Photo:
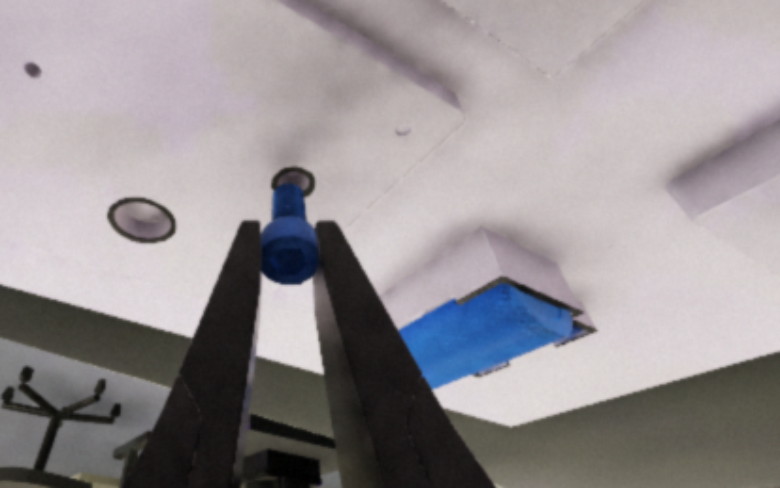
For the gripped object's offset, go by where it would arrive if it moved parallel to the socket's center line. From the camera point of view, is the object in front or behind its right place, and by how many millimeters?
In front, 4 mm

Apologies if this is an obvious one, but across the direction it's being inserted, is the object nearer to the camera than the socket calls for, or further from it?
nearer

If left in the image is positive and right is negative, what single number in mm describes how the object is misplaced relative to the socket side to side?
+1 mm

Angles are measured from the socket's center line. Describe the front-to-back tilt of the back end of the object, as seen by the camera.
Leaning toward the camera

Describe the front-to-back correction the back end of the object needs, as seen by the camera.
Leaning away from the camera

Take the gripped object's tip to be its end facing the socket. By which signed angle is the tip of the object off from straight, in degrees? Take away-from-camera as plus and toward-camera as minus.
+16.2°
